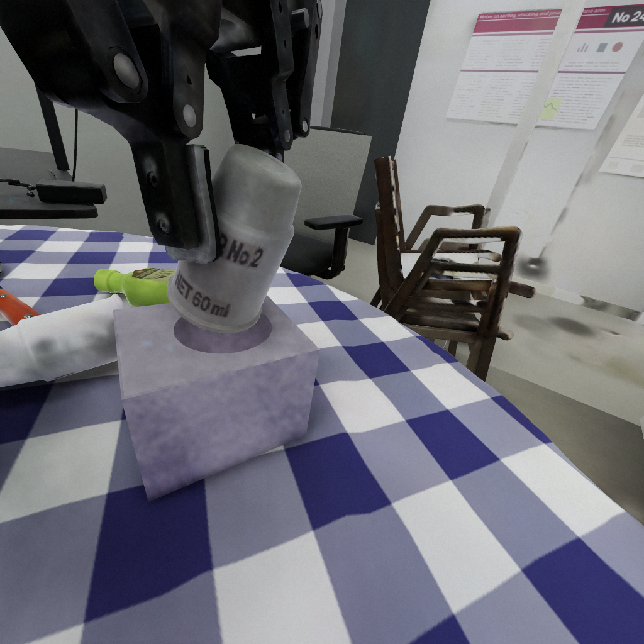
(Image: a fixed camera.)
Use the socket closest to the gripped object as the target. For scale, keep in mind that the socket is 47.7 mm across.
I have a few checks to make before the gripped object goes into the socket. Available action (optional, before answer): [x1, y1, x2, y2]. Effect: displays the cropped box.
[100, 100, 410, 410]
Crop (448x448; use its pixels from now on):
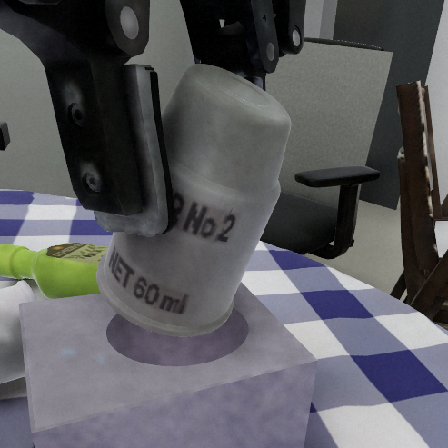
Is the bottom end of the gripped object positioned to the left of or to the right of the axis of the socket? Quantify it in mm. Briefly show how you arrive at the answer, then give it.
Lower end at (168,287), socket at (180,326)
Gap along the axis ≈ 12.6 mm
Pushed straight in, it lands at (170,319)
Its miss has a component of 10.3 px to the left
Scale that way ≈ 2.94 px/mm
Offset = 10.3 / 2.94 = 3.5 mm
Final answer: left, 3.5 mm
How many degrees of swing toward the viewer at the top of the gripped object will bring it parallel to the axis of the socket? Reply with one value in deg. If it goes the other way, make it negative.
-16
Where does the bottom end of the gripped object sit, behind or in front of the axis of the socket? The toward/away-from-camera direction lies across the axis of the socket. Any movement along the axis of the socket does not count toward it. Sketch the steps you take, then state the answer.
Lower end at (168,287), socket at (180,326)
Gap along the axis ≈ 12.6 mm
Pushed straight in, it lands at (170,319)
Its miss has a component of 7.8 px away from the viewer
Scale that way ≈ 1.42 px/mm
Offset = 7.8 / 1.42 = 5.5 mm
Final answer: behind
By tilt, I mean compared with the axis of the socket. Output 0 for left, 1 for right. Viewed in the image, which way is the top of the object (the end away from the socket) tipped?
1
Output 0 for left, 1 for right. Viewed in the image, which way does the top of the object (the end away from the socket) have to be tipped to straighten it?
0
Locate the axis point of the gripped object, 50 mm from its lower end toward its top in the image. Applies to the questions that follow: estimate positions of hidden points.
(216,161)
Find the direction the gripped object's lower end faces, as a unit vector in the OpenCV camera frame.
[-0.47, 0.67, 0.57]
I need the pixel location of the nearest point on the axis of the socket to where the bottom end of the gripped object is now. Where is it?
(179,294)
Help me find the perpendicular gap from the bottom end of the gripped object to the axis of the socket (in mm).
6.5 mm
